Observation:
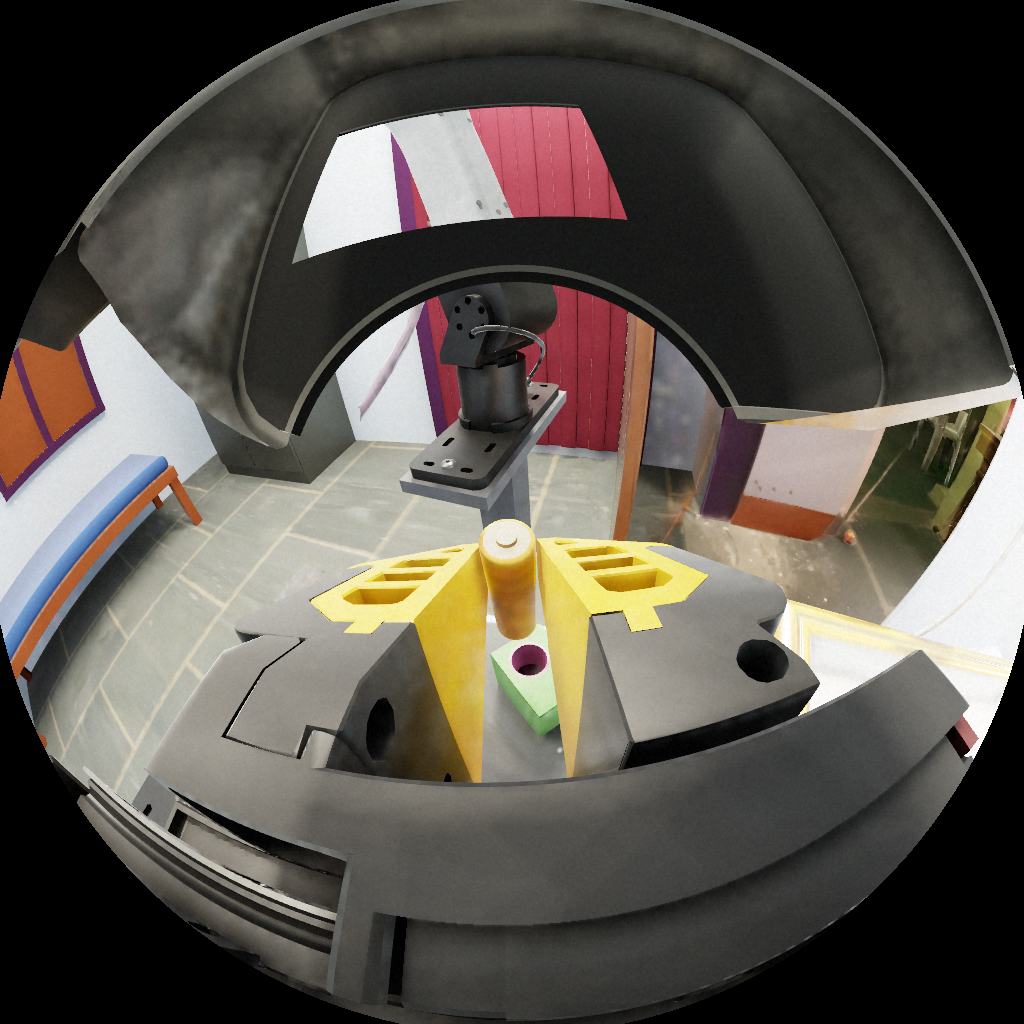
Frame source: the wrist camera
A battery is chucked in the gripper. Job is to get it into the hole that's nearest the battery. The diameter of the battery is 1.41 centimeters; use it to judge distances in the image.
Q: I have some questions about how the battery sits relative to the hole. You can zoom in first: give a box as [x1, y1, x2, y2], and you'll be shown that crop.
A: [380, 480, 630, 730]
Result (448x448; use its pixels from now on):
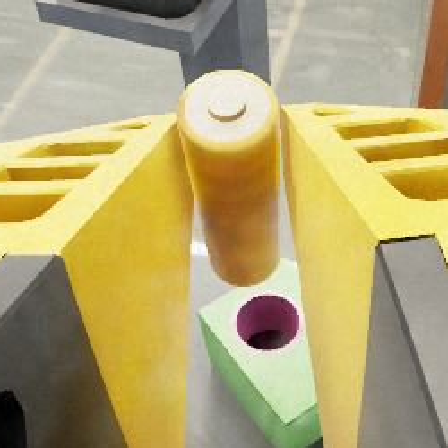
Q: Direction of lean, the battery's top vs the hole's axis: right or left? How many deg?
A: 0°
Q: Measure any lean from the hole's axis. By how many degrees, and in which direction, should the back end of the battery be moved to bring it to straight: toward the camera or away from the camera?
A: 7°, away from the camera
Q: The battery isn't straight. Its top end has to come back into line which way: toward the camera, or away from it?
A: away
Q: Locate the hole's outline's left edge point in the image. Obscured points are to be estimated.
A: (235, 324)
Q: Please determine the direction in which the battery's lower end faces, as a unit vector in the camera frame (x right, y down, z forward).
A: [0.06, 0.67, 0.74]
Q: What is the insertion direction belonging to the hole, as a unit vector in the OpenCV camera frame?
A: [0.07, 0.76, 0.65]
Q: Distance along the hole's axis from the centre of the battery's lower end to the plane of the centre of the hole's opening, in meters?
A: 0.030 m
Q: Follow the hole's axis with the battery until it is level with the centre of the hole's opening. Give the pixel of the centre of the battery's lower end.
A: (252, 322)
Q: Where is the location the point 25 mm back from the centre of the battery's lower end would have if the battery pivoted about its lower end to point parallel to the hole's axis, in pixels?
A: (236, 178)
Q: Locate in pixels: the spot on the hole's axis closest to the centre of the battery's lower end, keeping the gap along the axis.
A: (263, 255)
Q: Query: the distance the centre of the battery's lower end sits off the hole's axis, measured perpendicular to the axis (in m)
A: 0.004
